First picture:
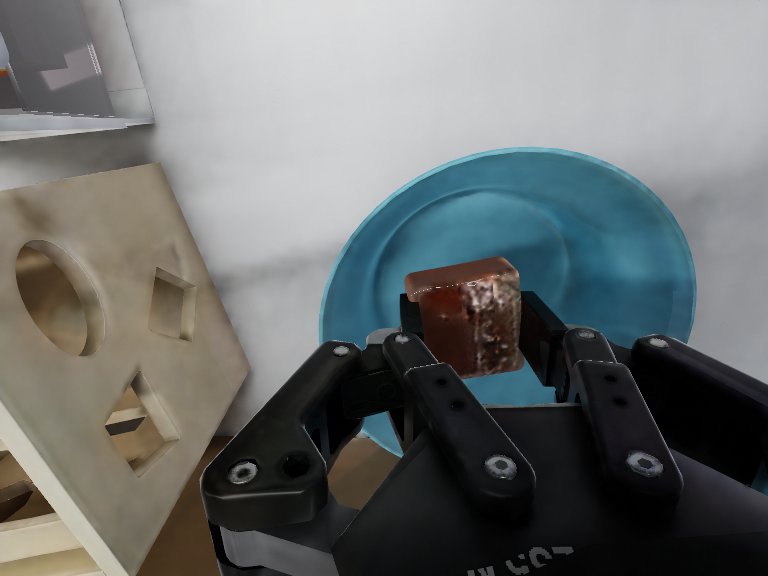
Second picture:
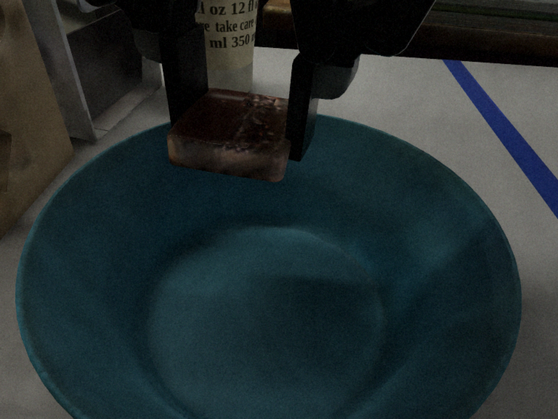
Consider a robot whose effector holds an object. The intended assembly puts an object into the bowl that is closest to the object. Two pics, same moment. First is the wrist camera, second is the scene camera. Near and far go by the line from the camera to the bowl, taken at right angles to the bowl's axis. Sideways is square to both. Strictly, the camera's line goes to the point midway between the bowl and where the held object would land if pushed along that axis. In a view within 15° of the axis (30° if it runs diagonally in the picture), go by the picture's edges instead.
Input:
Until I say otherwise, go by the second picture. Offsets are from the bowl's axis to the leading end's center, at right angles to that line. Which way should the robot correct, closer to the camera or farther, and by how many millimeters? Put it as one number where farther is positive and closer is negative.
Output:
-28 mm
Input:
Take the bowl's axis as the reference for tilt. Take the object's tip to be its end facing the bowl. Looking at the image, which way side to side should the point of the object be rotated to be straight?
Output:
Right
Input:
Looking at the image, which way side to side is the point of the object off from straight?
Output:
Left
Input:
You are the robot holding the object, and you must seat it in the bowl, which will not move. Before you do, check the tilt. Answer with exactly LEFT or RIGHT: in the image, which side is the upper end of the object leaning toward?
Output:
RIGHT
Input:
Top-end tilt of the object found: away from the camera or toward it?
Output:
The top end is tilted 3.6° away from the camera.
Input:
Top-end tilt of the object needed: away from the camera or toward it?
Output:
The top end needs tilting 3.6° toward the camera.
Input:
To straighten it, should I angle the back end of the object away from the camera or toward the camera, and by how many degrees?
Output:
Toward the camera, 3.6 degrees
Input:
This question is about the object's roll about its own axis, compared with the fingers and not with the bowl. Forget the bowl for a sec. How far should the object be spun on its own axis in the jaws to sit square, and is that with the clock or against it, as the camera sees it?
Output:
9.1 degrees with the clock
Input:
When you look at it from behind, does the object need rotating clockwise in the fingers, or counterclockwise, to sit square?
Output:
clockwise
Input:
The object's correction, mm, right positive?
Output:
15 mm
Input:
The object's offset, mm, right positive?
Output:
-15 mm
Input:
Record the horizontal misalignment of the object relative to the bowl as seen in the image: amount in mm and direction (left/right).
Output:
15 mm left
